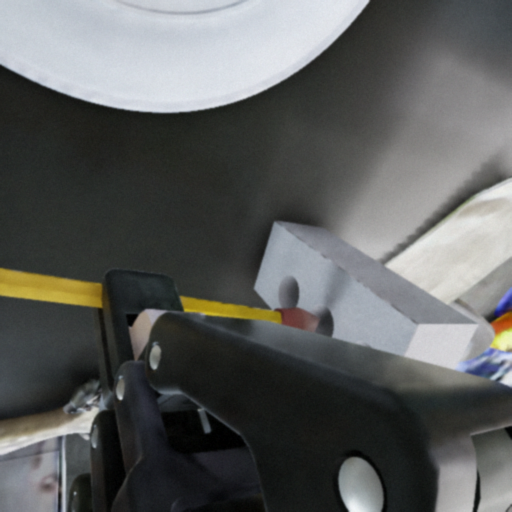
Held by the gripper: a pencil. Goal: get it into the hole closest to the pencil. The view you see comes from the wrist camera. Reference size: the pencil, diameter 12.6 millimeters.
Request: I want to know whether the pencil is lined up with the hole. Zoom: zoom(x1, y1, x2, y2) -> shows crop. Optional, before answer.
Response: zoom(210, 250, 370, 410)
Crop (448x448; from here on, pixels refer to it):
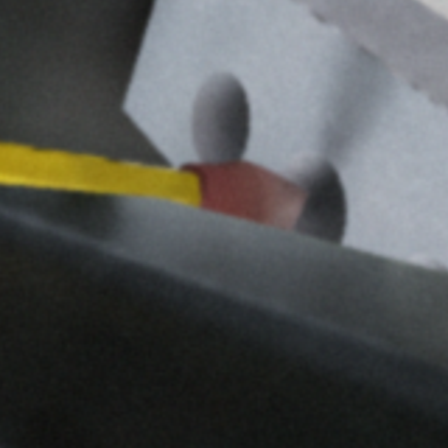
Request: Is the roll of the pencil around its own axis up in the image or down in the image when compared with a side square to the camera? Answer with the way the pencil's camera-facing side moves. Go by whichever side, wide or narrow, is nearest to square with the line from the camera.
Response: Down
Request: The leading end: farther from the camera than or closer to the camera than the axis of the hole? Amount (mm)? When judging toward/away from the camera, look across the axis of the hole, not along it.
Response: Closer, 0.4 mm
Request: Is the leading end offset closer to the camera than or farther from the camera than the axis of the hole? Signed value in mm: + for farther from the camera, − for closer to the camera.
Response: -0.4
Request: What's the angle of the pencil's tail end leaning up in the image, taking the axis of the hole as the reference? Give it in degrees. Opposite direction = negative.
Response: 6
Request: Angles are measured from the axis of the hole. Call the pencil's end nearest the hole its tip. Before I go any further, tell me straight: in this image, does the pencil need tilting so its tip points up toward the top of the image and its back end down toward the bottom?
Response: Yes
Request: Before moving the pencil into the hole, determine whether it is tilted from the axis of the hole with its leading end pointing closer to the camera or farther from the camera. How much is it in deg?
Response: Farther, 5°
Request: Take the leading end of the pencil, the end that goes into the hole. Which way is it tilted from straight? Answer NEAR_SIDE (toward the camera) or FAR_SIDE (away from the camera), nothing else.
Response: FAR_SIDE
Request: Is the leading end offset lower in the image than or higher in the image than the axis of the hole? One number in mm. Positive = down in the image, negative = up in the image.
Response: 0.3
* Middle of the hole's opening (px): [307, 209]
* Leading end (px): [296, 211]
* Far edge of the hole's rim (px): [271, 209]
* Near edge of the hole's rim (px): [346, 209]
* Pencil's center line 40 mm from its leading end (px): [74, 181]
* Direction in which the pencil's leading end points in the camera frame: [0.82, 0.20, 0.54]
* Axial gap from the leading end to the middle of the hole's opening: 2.4 mm
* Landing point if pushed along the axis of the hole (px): [309, 211]
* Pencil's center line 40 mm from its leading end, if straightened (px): [59, 211]
